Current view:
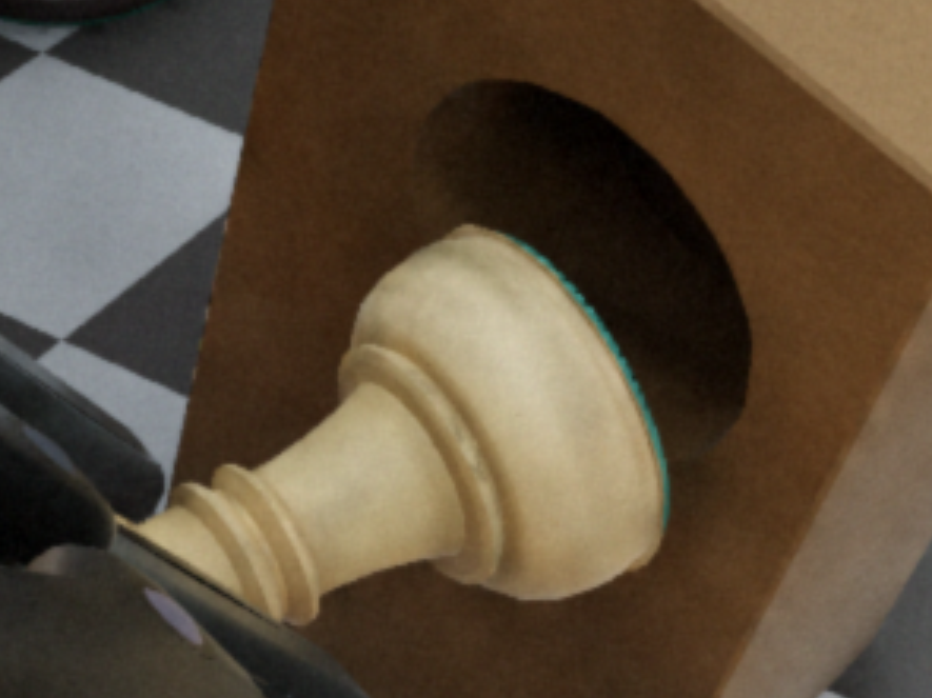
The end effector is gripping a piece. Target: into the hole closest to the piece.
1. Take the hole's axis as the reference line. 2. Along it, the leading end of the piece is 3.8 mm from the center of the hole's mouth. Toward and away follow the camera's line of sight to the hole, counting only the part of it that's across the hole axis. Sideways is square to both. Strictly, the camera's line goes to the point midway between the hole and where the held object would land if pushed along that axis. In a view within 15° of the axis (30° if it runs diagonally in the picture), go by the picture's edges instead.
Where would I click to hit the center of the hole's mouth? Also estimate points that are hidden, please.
(578, 275)
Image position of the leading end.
(557, 394)
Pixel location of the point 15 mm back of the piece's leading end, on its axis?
(387, 488)
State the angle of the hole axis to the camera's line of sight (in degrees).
55.7
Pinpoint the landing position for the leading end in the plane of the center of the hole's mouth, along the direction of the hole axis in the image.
(590, 367)
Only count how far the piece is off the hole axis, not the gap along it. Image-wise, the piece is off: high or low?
Low
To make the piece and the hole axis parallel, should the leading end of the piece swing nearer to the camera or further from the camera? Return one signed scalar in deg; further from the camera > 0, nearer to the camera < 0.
8.6
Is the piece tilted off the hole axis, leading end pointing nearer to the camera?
yes
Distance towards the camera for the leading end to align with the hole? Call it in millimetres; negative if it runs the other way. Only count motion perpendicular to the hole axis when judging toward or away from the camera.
6.4
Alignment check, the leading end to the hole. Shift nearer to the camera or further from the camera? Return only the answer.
nearer
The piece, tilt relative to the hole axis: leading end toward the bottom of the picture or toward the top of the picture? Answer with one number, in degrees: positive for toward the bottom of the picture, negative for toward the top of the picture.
9.2
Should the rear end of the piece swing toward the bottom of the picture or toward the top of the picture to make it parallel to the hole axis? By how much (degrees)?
9.2 degrees down
